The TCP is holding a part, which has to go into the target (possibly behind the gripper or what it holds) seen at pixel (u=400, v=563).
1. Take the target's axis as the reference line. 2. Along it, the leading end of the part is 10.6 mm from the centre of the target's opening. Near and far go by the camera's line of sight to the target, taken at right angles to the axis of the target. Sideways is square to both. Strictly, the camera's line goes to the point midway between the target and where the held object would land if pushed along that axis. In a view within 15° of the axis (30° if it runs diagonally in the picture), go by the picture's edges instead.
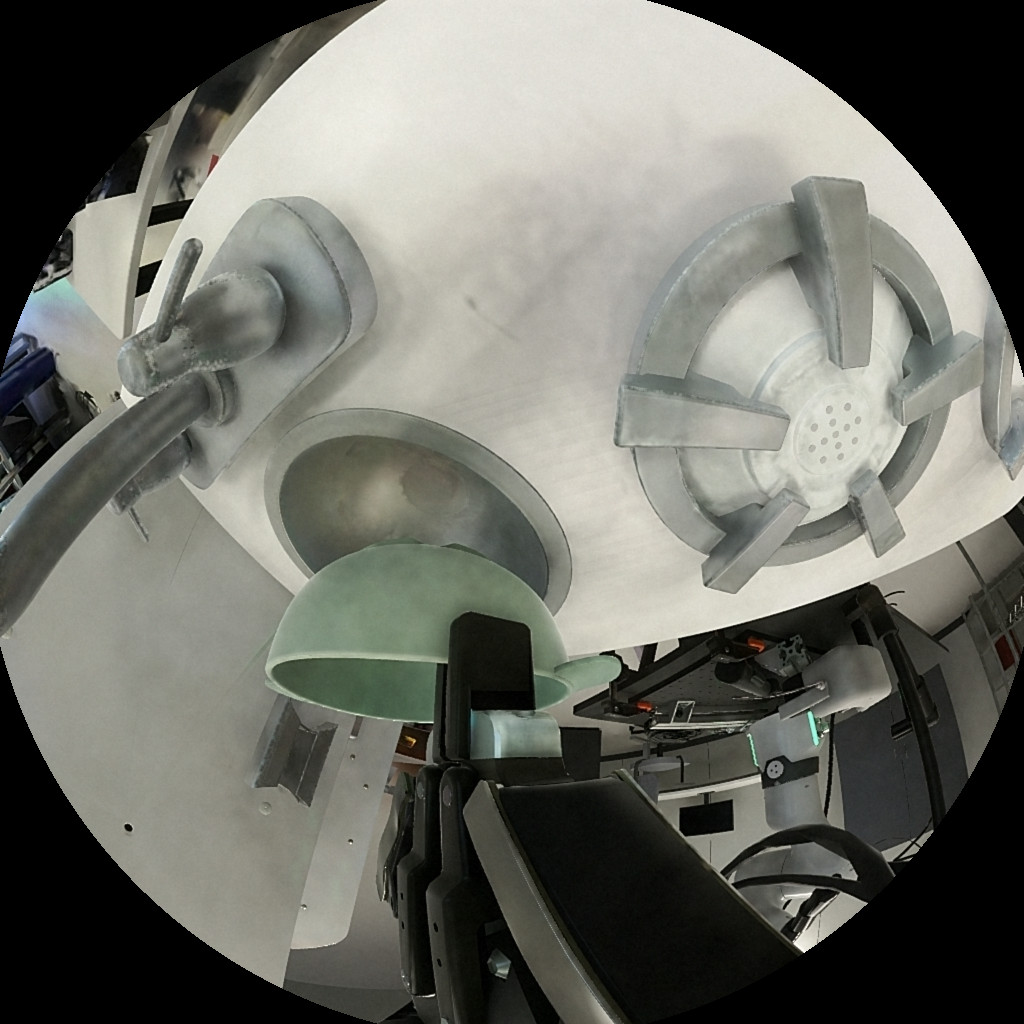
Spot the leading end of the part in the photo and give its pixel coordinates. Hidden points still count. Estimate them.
(424, 584)
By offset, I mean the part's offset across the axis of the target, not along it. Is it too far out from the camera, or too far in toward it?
Too far in toward the camera, 8.3 mm.
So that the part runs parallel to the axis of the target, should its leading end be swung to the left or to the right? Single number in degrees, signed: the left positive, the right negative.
-15
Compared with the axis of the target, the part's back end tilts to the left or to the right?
Right
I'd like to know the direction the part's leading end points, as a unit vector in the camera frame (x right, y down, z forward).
[-0.07, -0.75, 0.65]
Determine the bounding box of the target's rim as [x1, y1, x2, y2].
[279, 436, 547, 638]
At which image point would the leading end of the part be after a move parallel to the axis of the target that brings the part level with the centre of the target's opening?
(431, 566)
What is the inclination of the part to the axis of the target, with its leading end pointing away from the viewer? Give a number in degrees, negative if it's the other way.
-1
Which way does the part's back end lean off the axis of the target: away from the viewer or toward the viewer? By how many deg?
1° away
